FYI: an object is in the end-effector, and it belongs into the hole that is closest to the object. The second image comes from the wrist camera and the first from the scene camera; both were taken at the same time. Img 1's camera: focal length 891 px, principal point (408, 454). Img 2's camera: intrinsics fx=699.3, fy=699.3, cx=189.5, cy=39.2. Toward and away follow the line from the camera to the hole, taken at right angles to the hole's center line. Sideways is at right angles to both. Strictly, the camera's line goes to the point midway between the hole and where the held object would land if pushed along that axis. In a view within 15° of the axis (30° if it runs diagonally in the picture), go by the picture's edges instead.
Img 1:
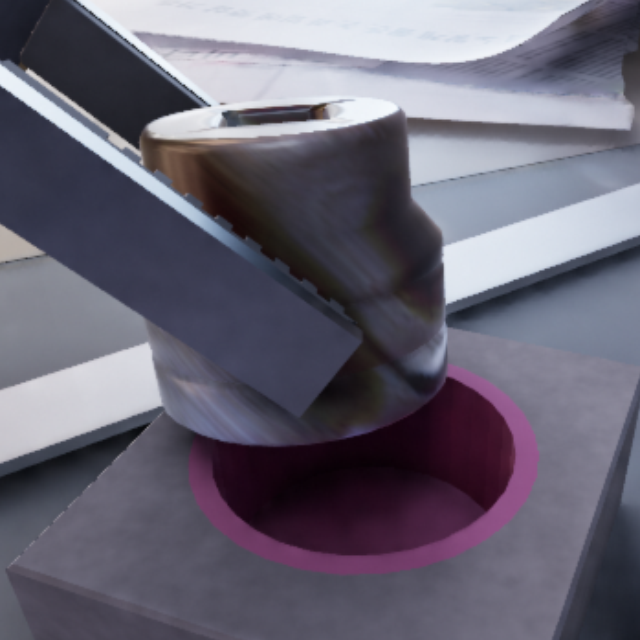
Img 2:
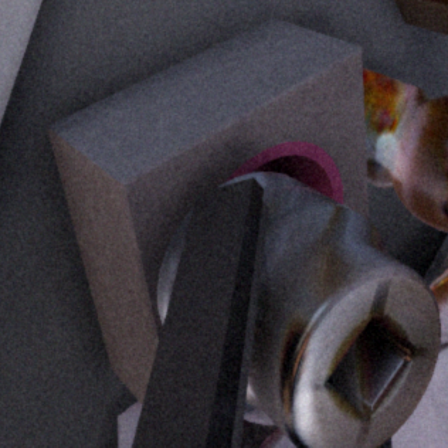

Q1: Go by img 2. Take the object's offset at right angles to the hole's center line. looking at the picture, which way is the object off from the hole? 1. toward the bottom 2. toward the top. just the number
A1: 1
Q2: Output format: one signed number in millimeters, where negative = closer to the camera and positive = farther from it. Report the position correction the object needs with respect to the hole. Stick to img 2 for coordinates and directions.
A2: 10.6
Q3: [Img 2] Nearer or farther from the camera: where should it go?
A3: farther
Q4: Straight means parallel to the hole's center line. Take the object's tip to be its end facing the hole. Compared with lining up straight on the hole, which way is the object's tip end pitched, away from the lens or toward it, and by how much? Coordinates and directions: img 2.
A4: Away from the lens, 10.8°
